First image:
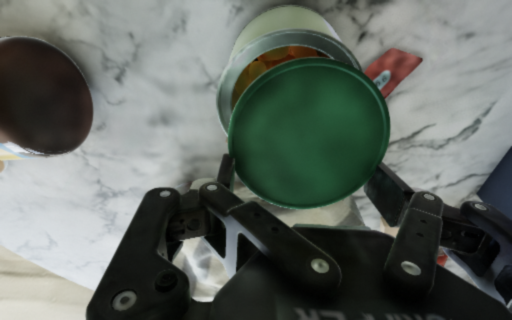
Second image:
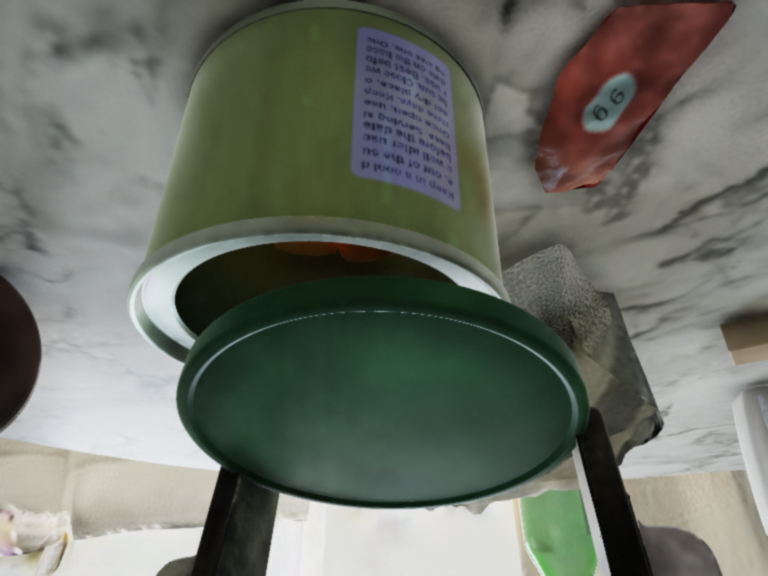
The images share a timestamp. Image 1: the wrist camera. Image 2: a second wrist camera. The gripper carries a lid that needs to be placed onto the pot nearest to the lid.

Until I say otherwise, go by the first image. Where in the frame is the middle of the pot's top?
x=288, y=109
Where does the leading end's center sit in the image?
x=306, y=140
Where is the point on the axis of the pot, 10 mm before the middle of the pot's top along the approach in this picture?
x=289, y=118
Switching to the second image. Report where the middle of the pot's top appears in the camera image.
x=324, y=338
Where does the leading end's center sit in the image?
x=382, y=410
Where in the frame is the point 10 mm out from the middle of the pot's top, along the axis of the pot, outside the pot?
x=322, y=379
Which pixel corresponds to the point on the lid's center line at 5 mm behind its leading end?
x=382, y=429
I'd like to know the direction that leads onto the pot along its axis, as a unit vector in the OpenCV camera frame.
[0.00, -0.87, 0.49]
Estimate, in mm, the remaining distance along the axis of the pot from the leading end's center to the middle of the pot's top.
15.0 mm
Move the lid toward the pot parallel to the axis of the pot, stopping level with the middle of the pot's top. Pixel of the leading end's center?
x=382, y=349
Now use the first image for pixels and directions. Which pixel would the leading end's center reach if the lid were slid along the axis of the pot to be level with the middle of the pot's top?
x=304, y=125
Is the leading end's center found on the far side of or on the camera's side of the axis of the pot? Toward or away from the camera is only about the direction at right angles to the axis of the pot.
Far side
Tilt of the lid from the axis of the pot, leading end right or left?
Left
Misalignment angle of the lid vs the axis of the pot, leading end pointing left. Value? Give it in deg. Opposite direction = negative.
+7
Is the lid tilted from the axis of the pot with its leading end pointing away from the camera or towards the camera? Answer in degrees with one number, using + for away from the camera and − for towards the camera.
+13
